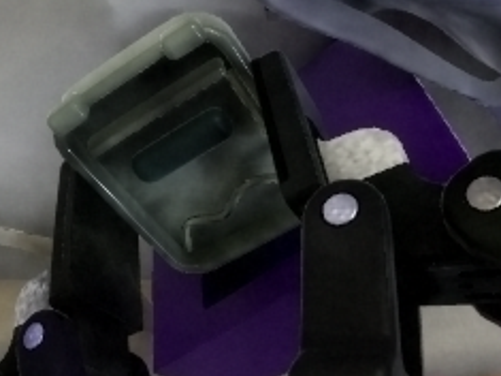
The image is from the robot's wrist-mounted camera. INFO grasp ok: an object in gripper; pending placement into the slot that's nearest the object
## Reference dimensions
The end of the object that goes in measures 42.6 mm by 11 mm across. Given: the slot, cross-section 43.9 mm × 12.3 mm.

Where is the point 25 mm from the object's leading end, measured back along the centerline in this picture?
(205, 165)
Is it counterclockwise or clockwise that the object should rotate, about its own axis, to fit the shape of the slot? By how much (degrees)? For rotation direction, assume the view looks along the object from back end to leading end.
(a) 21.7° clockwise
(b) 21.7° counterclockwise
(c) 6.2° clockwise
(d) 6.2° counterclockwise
c
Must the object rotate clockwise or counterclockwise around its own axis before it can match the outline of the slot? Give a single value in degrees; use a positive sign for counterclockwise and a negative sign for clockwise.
-6.2
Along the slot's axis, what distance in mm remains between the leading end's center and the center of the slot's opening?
3.2 mm
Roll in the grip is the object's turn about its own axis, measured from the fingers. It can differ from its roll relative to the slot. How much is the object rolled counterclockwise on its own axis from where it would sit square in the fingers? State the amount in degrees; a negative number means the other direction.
+5.8
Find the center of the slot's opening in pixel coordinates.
(263, 252)
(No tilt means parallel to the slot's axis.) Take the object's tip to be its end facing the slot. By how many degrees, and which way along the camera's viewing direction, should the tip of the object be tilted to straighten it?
3.3° toward the camera
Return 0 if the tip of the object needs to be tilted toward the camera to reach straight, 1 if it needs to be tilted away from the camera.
0
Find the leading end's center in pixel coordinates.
(258, 232)
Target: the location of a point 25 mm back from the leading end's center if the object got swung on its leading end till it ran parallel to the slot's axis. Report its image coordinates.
(186, 182)
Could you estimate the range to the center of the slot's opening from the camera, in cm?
13.1 cm
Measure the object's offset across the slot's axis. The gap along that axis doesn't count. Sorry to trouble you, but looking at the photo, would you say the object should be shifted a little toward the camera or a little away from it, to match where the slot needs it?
toward
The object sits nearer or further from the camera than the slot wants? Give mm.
Further, 1.8 mm.
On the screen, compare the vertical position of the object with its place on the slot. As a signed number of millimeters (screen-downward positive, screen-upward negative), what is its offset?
-3.5 mm
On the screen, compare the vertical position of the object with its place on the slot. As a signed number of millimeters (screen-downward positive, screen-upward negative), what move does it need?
+3.5 mm
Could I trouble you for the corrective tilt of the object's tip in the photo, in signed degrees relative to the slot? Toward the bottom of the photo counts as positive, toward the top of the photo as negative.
-13.1°
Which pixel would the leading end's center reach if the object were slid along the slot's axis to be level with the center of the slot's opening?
(266, 238)
